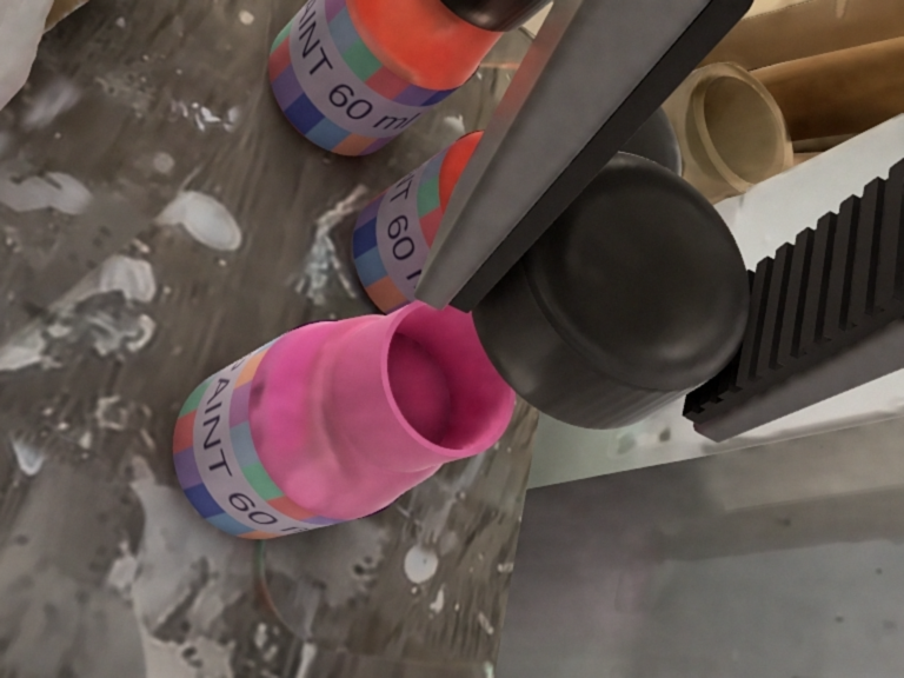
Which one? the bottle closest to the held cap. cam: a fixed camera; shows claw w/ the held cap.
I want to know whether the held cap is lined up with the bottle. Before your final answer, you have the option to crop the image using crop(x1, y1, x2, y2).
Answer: crop(270, 90, 820, 640)
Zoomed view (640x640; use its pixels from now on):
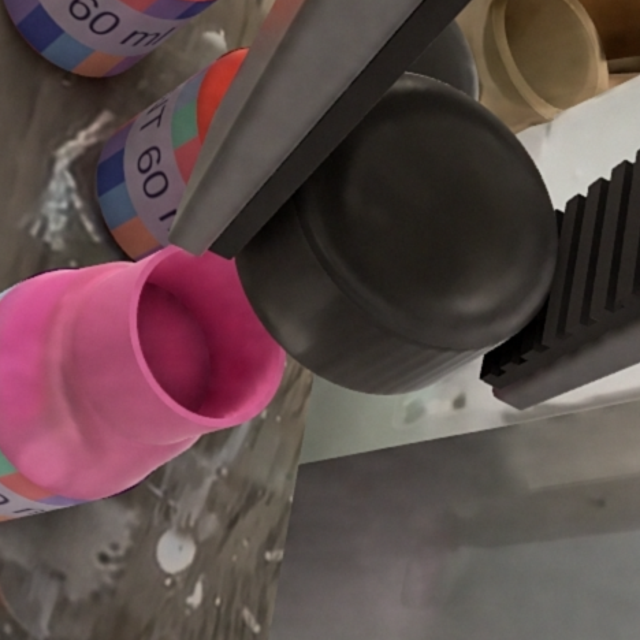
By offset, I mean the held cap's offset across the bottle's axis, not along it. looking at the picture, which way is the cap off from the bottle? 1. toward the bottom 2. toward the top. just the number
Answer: 2
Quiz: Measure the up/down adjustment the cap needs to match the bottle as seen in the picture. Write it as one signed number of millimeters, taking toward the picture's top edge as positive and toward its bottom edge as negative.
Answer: -1.5 mm
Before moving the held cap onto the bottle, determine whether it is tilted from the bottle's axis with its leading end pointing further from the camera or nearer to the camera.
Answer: Further
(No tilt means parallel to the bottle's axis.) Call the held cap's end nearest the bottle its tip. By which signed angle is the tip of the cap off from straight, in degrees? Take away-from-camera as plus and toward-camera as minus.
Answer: +10°
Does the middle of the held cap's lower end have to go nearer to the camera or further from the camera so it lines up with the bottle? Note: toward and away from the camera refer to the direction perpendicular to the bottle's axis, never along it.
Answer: Nearer
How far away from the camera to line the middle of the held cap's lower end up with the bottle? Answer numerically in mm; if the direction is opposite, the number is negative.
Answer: -1.7
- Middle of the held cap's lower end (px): (361, 260)
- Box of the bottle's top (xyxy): [129, 241, 286, 426]
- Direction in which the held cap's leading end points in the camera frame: [-0.36, 0.37, 0.86]
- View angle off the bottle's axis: 38°
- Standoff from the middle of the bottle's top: 31.6 mm
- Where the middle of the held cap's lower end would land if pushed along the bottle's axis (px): (216, 319)
